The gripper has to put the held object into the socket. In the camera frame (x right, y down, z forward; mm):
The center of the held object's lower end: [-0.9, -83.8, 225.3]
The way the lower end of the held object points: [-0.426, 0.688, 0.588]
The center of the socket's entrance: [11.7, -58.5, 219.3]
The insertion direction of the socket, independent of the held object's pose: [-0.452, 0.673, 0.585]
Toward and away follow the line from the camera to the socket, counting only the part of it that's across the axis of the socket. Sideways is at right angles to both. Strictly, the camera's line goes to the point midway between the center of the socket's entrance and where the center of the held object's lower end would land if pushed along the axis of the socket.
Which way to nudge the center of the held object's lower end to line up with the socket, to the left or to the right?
Right
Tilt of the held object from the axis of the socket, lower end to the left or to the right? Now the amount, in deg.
Right, 2°
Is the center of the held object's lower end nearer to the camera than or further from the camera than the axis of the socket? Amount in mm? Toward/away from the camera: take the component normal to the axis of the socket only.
Further, 17 mm
